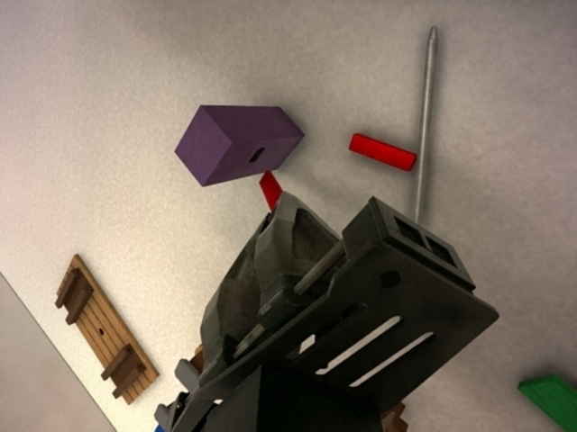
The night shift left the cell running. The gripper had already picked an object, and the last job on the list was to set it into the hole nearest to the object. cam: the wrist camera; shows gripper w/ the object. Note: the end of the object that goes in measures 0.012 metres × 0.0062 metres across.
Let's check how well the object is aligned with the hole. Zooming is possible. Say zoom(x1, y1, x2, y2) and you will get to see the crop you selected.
zoom(210, 120, 310, 220)
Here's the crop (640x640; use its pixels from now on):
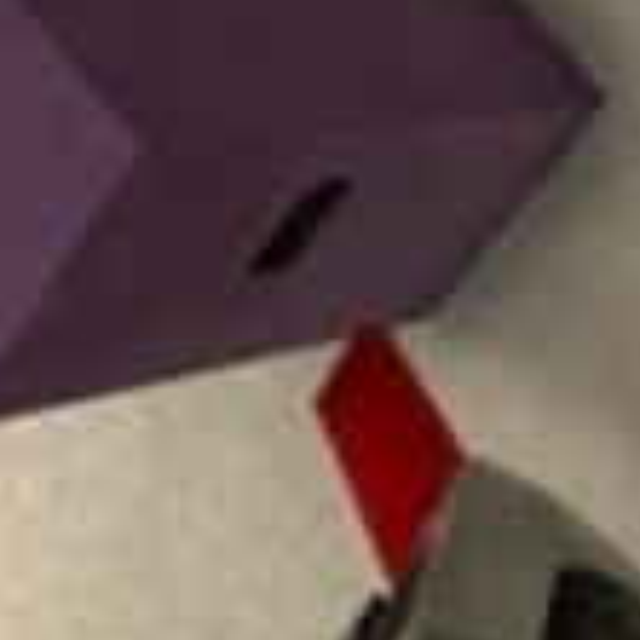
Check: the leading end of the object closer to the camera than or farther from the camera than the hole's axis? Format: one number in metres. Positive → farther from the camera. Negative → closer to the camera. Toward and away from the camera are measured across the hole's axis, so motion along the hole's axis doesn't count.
0.0052
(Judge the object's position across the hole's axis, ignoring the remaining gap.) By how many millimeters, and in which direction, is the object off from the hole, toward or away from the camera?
5.2 mm away from the camera
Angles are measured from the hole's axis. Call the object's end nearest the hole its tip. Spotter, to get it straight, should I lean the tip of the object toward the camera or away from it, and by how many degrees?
Toward the camera, 25°
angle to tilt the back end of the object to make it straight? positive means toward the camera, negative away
-25°
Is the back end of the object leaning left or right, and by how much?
Left, 9°
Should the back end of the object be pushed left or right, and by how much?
Right, 9°
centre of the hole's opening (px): x=300, y=227
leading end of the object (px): x=347, y=362
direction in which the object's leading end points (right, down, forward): [-0.39, -0.72, 0.57]
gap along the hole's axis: 0.0122 m
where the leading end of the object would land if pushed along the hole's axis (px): x=273, y=275
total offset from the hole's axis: 0.0074 m
